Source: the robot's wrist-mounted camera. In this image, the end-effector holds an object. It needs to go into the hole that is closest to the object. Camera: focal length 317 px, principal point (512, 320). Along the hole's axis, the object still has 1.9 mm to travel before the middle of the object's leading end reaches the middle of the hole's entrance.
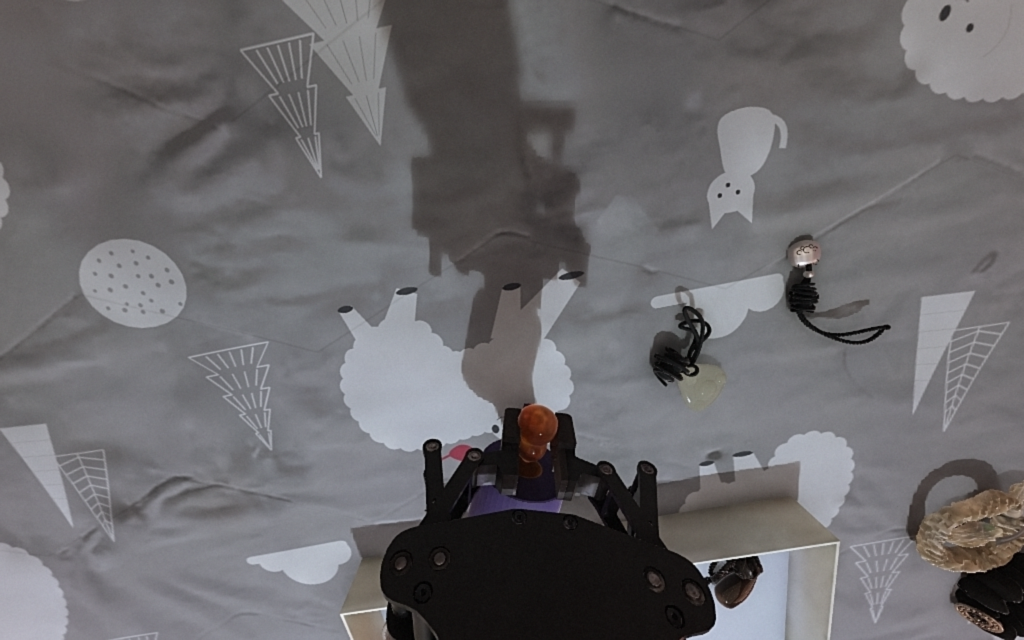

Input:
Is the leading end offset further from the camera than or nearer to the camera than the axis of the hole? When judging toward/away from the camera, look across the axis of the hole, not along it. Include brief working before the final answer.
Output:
Leading end at (526, 459), hole at (524, 465)
Gap along the axis ≈ 1.9 mm
Pushed straight in, it lands at (526, 462)
Its miss has a component of 3.4 px further from the camera
Scale that way ≈ 1.33 px/mm
Offset = 3.4 / 1.33 = 2.6 mm
Answer: Further
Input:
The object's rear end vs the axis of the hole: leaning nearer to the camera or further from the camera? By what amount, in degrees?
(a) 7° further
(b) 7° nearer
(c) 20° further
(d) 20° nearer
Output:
d
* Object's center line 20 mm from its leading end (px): (534, 434)
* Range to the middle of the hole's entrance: 17.0 cm
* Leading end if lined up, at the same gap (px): (525, 462)
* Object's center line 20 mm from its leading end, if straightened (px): (536, 424)
